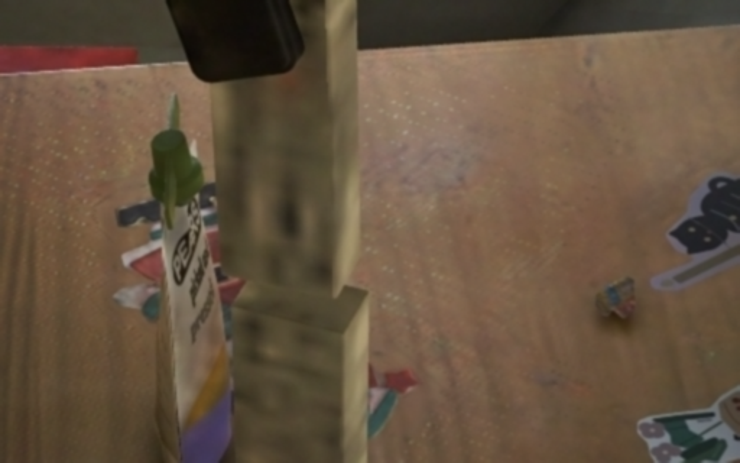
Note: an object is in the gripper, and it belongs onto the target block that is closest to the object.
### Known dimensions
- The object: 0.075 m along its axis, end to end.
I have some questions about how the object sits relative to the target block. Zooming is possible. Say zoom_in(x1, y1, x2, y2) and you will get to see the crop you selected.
zoom_in(140, 0, 530, 390)
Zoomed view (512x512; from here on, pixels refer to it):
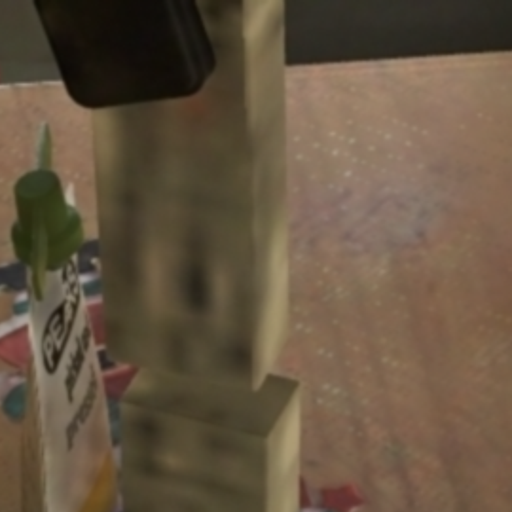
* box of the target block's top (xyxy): [116, 342, 302, 438]
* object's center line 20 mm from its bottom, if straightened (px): [196, 245]
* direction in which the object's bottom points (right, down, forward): [0.02, 0.79, 0.61]
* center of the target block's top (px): [210, 389]

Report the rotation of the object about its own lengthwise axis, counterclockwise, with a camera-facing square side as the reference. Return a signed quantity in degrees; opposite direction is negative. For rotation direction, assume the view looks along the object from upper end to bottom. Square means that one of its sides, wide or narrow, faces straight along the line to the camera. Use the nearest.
-23
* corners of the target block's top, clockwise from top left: [154, 342], [302, 379], [267, 438], [116, 400]

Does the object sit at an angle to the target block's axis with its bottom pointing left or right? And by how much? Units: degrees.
1 degree right

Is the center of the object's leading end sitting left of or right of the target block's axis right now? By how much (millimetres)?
1.7 mm left

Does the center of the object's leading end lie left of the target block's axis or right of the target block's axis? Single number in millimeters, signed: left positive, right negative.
1.7
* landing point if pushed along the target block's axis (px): [199, 388]
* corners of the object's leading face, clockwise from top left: [140, 304], [291, 335], [257, 394], [104, 361]
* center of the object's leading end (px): [198, 348]
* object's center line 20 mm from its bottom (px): [192, 244]

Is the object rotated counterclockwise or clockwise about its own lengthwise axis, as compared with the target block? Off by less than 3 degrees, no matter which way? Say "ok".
ok
